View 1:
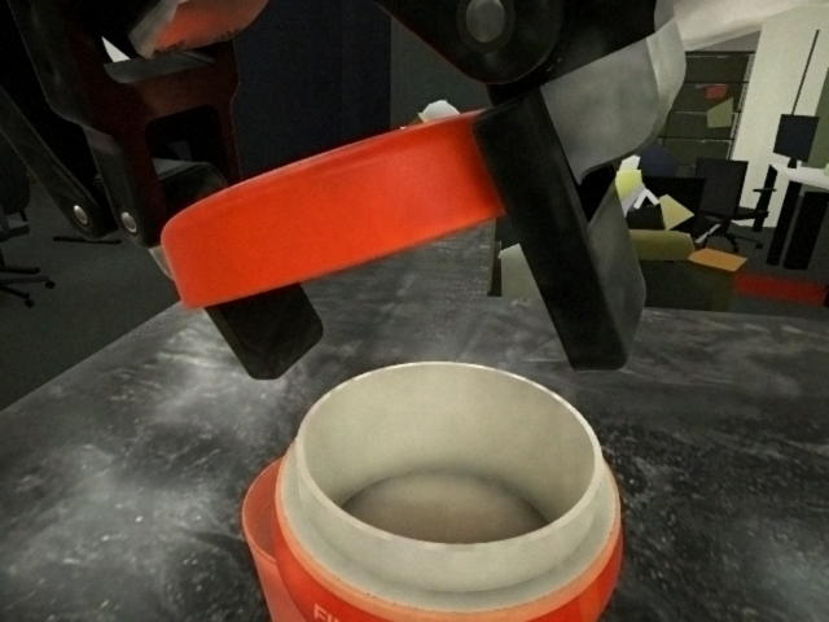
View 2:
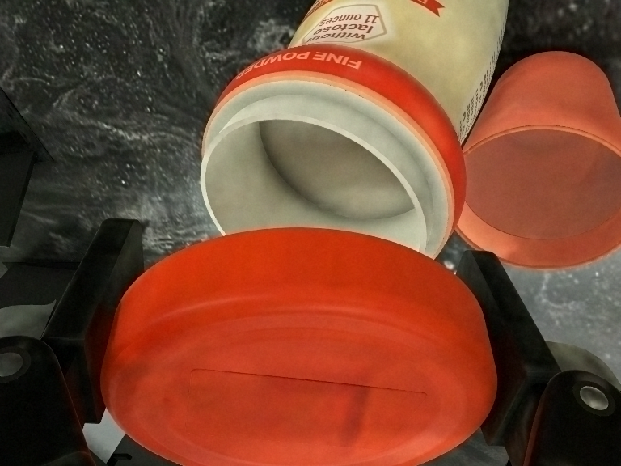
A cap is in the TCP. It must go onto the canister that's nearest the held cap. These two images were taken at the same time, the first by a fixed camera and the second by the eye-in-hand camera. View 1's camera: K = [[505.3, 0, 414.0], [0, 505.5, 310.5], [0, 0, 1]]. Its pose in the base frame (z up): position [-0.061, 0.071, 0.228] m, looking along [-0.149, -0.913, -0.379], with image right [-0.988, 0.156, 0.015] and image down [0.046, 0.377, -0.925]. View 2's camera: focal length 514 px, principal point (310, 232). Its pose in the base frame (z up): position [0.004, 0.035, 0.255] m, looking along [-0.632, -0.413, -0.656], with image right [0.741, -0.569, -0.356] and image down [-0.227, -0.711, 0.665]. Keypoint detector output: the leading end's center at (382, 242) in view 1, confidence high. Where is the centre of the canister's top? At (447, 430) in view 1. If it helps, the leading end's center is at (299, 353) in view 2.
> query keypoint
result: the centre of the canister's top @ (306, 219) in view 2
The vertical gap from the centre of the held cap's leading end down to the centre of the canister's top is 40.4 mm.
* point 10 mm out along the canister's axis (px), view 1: (448, 390)
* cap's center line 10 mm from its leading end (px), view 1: (366, 191)
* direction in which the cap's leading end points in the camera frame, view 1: [0.30, 0.93, 0.19]
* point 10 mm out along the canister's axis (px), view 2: (292, 244)
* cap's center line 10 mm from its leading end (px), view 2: (299, 399)
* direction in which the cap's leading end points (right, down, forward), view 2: [-0.01, -0.71, 0.70]
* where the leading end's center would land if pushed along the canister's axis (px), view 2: (357, 224)
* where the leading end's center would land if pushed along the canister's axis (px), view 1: (384, 418)

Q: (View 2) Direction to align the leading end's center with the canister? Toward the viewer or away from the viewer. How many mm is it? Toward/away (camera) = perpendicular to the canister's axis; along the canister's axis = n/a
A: away, 6.9 mm

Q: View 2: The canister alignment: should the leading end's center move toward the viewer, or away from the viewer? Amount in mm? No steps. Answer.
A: away, 6.9 mm

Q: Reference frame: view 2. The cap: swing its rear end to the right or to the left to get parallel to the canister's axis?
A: left

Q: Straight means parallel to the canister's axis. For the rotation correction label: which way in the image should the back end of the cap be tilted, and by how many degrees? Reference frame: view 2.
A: Left, 20°
